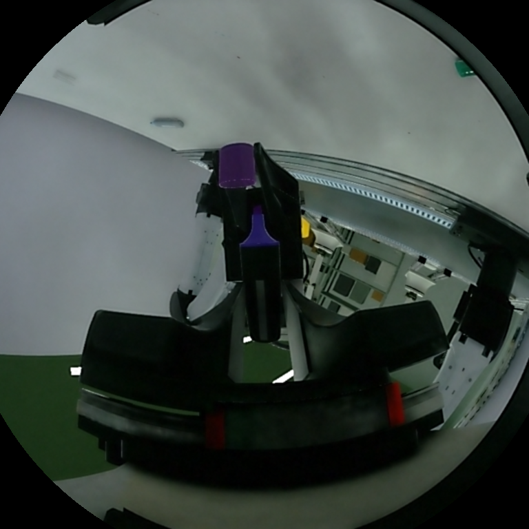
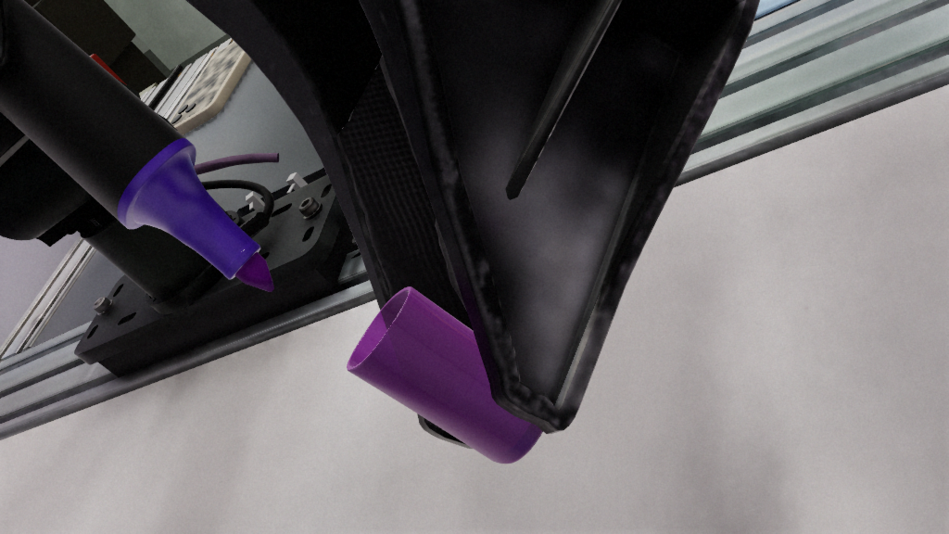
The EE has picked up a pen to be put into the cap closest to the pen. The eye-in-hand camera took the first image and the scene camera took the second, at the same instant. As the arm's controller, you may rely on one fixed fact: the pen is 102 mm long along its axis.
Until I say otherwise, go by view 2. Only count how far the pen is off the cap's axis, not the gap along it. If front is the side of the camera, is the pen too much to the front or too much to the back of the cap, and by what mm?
Too much to the back, 13.3 mm.
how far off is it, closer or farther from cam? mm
farther, 13.3 mm
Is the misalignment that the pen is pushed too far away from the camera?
Yes
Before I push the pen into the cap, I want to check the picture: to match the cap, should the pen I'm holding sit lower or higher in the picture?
higher
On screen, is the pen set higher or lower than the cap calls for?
lower
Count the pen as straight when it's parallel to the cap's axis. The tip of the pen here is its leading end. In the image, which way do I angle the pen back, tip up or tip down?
Tip up
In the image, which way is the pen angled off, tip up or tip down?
Tip down
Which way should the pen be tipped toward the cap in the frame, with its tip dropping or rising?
rising
